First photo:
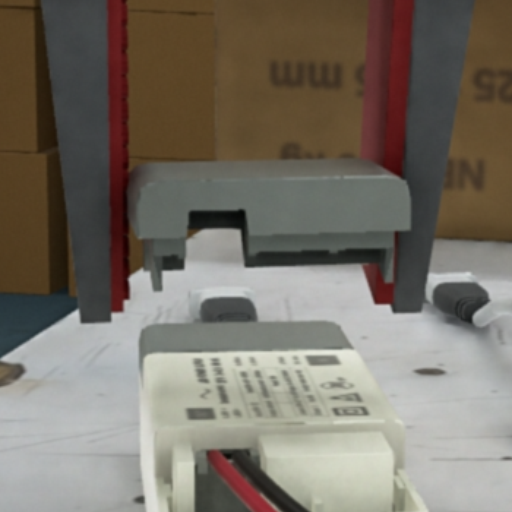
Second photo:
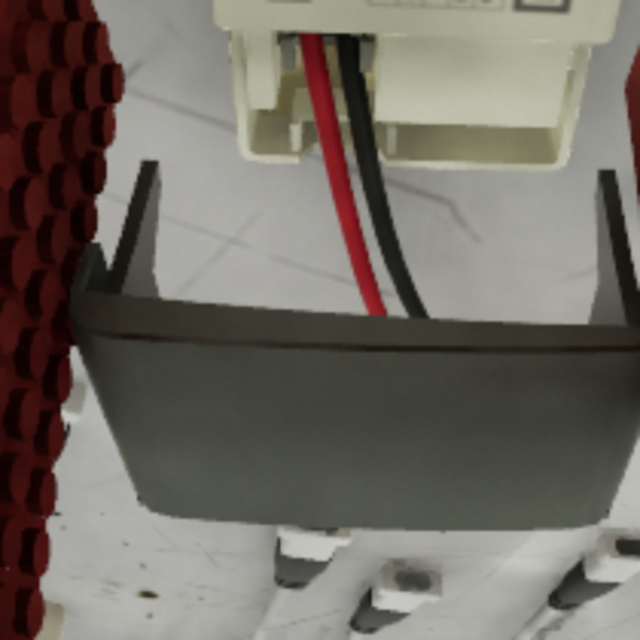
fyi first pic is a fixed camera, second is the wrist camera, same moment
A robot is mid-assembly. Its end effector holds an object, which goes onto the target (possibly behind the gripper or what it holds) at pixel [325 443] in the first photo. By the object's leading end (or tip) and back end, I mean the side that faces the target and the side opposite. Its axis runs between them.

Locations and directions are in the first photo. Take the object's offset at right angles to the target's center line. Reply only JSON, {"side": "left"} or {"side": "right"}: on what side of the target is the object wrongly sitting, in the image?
{"side": "left"}

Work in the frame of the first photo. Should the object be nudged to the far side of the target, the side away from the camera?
Yes

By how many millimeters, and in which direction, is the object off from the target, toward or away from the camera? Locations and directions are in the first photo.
1 mm toward the camera

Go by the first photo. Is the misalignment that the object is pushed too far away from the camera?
No
